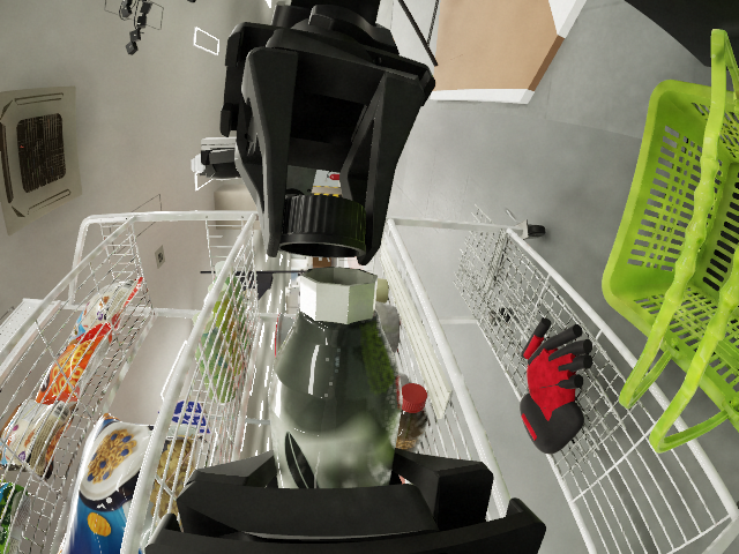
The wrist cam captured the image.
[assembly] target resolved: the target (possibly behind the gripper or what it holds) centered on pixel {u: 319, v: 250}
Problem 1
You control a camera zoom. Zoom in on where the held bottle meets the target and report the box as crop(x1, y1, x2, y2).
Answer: crop(140, 110, 510, 480)
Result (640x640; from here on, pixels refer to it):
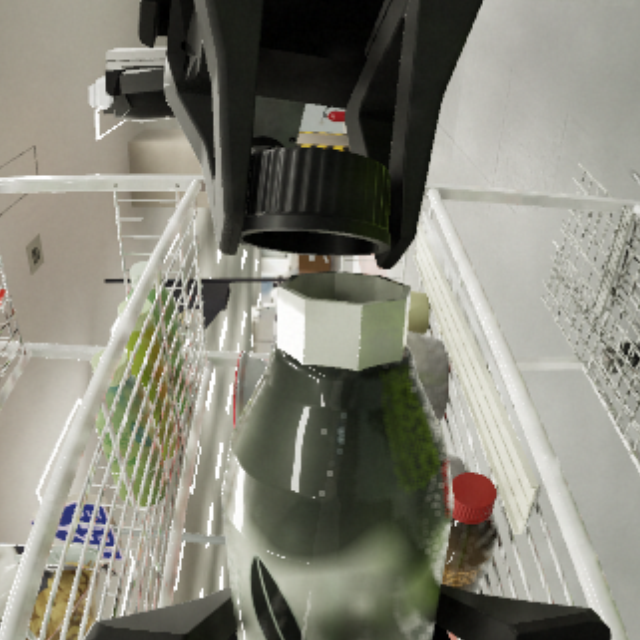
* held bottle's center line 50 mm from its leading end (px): (337, 496)
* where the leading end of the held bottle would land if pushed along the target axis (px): (348, 243)
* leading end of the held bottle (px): (346, 285)
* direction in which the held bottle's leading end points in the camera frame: [0.07, -0.97, -0.25]
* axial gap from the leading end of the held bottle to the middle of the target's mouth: 8.5 mm

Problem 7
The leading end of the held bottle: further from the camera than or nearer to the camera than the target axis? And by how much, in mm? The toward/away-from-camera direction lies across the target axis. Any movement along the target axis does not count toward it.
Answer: Hard to tell from this view: probably between 9.0 mm nearer and 2.0 mm further. A closer look or another angle would help.

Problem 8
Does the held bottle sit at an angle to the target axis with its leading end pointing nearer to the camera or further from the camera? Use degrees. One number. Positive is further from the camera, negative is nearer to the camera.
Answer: -19.9
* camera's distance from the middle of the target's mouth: 11.8 cm

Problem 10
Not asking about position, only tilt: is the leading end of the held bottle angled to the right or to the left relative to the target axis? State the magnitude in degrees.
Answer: left, 0.5 deg

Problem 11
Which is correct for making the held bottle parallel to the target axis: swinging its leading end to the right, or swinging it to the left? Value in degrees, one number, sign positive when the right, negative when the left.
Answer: 0.5
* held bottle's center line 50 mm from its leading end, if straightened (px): (337, 532)
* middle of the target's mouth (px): (310, 243)
